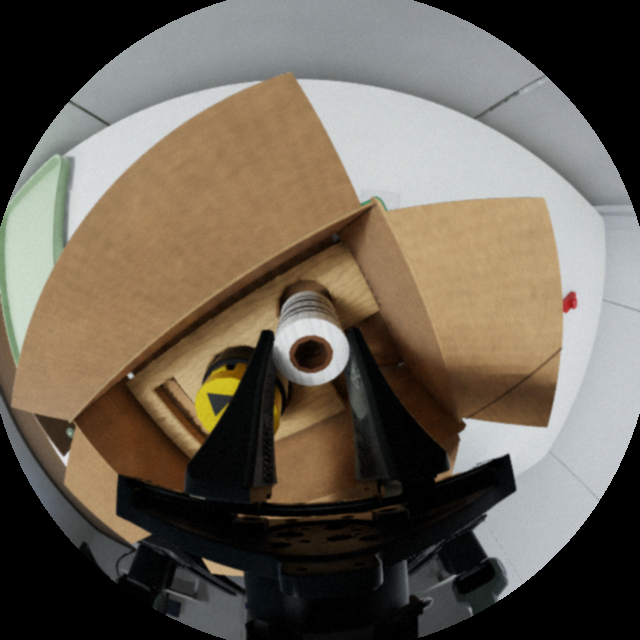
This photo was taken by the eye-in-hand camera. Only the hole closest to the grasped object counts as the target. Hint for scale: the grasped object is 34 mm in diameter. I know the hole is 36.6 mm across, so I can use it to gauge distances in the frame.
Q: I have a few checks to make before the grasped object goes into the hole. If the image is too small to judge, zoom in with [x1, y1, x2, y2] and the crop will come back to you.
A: [240, 250, 370, 380]
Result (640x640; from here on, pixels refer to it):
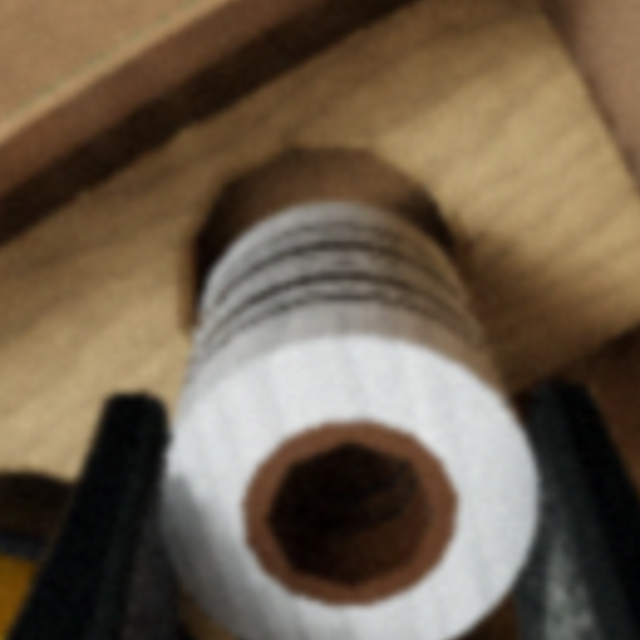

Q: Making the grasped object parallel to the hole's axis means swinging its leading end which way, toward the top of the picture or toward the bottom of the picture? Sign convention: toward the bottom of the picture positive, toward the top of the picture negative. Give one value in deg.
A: +7

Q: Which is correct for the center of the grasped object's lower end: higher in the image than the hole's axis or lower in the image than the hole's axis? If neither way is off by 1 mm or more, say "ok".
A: Lower

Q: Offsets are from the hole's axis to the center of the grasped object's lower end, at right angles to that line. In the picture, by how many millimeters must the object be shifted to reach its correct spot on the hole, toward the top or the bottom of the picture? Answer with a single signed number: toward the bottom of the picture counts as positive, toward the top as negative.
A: -4 mm
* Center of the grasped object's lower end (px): (334, 333)
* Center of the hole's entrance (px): (325, 285)
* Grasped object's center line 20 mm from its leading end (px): (339, 398)
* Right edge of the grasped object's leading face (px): (468, 331)
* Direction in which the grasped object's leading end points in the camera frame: [-0.08, -0.36, 0.93]
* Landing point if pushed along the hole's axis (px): (332, 317)
